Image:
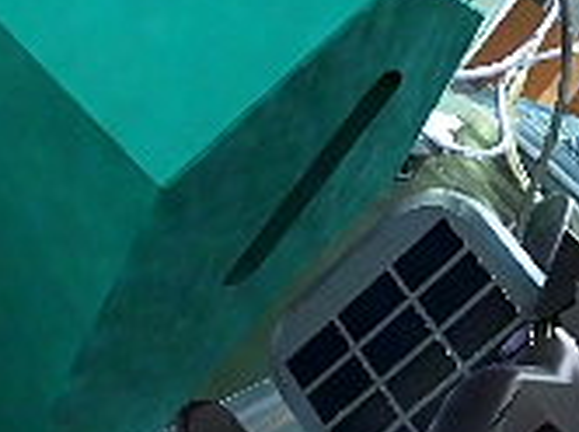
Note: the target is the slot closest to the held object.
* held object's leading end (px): x=349, y=257
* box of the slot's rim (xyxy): [216, 68, 408, 289]
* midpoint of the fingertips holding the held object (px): x=446, y=392
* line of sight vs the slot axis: 73.0°
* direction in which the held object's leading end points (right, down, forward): [-0.52, -0.71, 0.48]
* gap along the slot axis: 14.7 mm
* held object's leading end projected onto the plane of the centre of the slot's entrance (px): x=296, y=208
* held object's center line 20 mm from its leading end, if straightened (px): x=425, y=327

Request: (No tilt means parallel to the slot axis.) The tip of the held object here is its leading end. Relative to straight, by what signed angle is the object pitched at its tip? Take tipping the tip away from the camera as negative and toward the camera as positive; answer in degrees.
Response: -11.7°

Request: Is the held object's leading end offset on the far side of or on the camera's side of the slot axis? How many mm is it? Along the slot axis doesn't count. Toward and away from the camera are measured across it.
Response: Unclear from this view: somewhere between 1.0 mm to the camera's side and 9.0 mm to the far side. A closer look or another angle would help.

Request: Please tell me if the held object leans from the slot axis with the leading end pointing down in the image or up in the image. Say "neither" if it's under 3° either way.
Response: up

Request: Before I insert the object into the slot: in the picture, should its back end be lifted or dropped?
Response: Lifted
